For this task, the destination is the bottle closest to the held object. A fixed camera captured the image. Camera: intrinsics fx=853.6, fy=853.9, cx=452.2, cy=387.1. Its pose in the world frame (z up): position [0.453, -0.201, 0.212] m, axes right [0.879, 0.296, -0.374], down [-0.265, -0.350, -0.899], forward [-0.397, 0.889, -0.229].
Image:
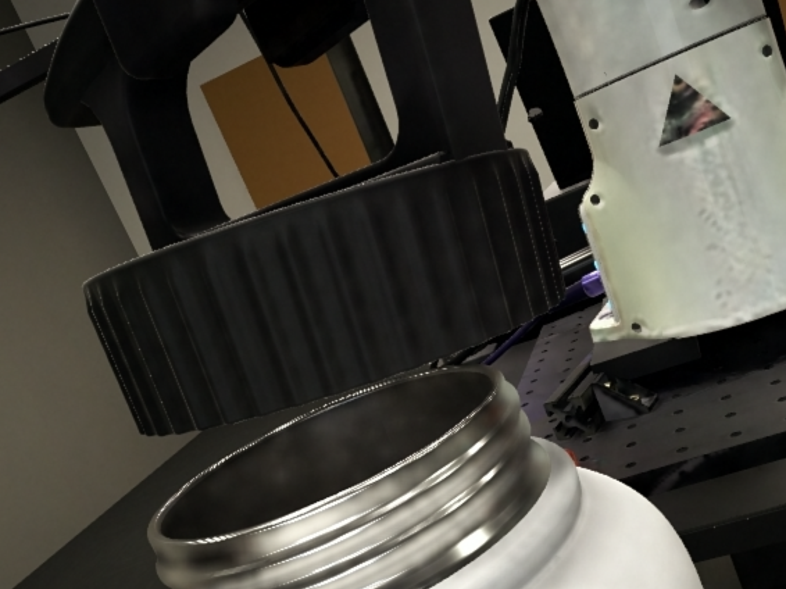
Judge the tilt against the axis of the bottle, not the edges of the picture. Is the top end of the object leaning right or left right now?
Right

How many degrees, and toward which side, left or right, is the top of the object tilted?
5 degrees, right

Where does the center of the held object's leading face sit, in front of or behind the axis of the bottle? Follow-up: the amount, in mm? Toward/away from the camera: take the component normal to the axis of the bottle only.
behind, 5.3 mm

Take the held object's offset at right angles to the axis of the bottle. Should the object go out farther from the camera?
No

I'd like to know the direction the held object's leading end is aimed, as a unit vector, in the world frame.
[-0.06, -0.09, -0.99]

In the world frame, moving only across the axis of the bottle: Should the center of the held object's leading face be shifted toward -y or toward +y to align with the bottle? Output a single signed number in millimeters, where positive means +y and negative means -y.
-9.5

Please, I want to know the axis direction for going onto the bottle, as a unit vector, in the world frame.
[0.00, 0.00, -1.00]

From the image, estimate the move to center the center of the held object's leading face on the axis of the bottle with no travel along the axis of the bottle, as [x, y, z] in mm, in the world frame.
[-5.5, -9.5, 0.0]

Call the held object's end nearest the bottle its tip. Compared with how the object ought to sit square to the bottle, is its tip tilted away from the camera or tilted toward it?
Toward it

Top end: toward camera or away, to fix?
toward

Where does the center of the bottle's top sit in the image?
(325, 441)

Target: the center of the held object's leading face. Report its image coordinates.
(356, 356)

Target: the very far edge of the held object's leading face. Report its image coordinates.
(342, 341)

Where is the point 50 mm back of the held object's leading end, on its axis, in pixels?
(249, 33)

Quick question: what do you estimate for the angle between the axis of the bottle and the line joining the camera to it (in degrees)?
77°

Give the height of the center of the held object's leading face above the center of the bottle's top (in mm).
9.2 mm

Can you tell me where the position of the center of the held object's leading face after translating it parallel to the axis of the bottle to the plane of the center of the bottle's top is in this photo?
(379, 409)

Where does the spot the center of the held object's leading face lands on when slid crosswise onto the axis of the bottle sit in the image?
(300, 387)
